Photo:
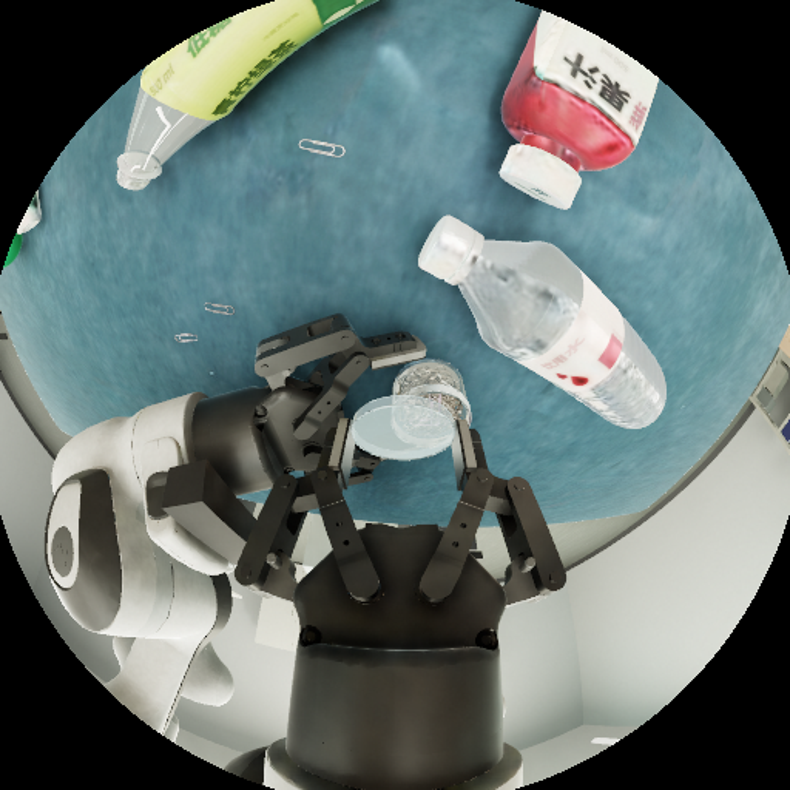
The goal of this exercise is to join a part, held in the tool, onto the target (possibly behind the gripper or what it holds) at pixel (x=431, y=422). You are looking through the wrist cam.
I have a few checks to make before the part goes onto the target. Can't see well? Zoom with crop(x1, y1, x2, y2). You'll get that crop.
crop(290, 270, 540, 520)
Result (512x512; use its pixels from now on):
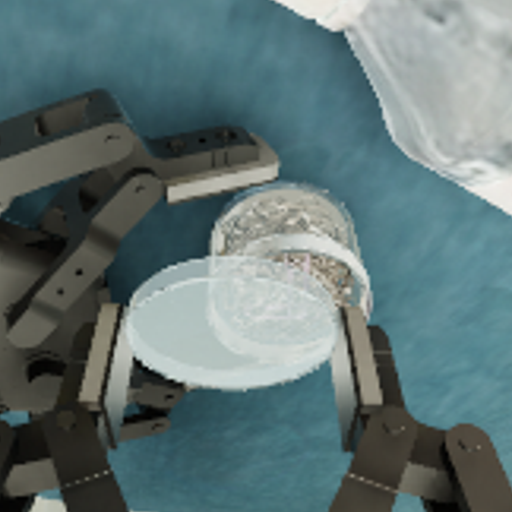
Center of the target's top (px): (289, 313)
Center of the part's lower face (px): (232, 321)
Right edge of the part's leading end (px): (335, 318)
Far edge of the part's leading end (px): (238, 370)
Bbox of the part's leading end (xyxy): [129, 255, 335, 370]
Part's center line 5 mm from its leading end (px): (232, 336)
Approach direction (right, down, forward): [0.02, -0.65, 0.76]
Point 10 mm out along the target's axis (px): (291, 334)
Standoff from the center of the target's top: 21.6 mm
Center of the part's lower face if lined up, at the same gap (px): (294, 361)
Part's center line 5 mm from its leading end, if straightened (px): (232, 334)
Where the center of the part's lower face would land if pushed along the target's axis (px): (232, 272)

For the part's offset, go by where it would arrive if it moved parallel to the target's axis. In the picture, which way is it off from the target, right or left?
left

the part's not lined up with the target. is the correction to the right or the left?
to the right

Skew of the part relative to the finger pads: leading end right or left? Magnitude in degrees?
Can't tell exactly from this view: probably between 9° left and 22° right. A closer look or another angle would help.

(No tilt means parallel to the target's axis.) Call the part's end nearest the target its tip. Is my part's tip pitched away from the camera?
No.

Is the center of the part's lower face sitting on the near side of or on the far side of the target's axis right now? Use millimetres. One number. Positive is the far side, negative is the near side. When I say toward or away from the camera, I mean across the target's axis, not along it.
-20.1

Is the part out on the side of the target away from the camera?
No

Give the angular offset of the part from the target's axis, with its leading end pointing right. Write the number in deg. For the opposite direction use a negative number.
1
